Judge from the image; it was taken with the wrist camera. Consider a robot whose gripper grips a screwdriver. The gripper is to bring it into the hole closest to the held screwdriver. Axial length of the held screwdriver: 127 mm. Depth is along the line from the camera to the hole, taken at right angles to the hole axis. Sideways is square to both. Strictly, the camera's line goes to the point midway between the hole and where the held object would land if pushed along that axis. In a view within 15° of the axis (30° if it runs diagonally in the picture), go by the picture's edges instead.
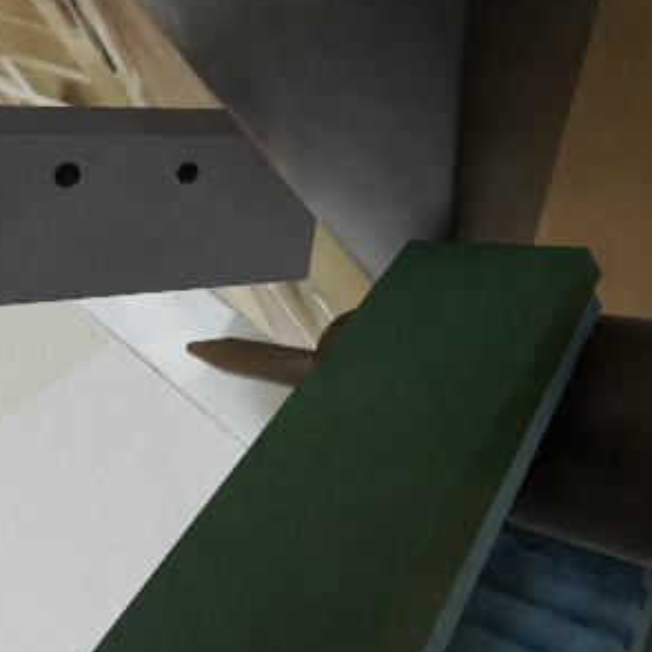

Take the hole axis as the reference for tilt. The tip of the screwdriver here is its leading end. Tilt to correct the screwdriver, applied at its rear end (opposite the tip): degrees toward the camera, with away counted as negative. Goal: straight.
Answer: -12°
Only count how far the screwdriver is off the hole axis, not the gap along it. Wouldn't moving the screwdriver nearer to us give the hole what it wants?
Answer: No
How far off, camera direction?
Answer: 2.4 mm too close to the camera.
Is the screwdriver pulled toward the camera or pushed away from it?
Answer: pulled
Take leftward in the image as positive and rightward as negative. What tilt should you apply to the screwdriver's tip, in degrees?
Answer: -24°
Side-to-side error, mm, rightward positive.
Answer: 3.5 mm
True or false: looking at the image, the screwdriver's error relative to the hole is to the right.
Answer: True
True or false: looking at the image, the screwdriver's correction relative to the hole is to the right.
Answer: False
